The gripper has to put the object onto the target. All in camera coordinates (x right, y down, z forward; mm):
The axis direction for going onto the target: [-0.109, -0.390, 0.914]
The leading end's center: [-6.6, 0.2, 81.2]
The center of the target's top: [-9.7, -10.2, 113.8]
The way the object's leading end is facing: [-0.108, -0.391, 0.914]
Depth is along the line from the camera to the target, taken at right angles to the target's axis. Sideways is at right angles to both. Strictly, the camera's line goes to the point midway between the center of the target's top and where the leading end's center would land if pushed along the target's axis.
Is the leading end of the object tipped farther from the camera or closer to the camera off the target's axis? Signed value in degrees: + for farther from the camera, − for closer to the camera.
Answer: 0
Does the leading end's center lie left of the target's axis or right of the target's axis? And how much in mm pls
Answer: 0.5 mm left
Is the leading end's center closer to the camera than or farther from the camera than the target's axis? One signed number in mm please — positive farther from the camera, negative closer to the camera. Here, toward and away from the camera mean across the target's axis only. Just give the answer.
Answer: -3.2
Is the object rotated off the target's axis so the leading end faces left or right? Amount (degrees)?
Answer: 0°
